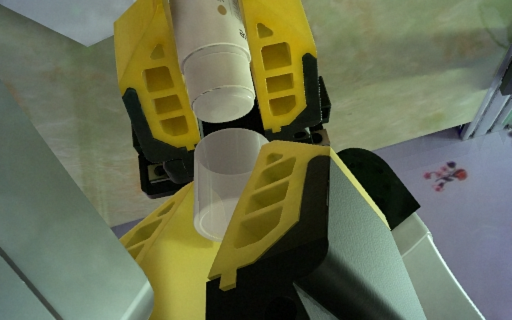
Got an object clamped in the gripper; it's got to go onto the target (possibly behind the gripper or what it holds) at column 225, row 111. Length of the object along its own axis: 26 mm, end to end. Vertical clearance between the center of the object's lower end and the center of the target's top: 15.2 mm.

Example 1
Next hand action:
Tilt the object's back end 6° right and 18° to the far side, pivoting on its leading end. Then slide it straight on.

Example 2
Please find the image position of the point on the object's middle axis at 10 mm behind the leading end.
x=234, y=178

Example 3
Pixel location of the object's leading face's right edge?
x=271, y=148

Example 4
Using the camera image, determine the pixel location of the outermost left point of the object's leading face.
x=194, y=158

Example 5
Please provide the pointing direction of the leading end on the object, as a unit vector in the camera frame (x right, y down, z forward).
[-0.08, -0.79, 0.61]

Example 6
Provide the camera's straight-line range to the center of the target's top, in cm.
15.2 cm

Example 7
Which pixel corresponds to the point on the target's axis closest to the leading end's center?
x=234, y=152

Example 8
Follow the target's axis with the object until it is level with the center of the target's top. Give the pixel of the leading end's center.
x=224, y=112
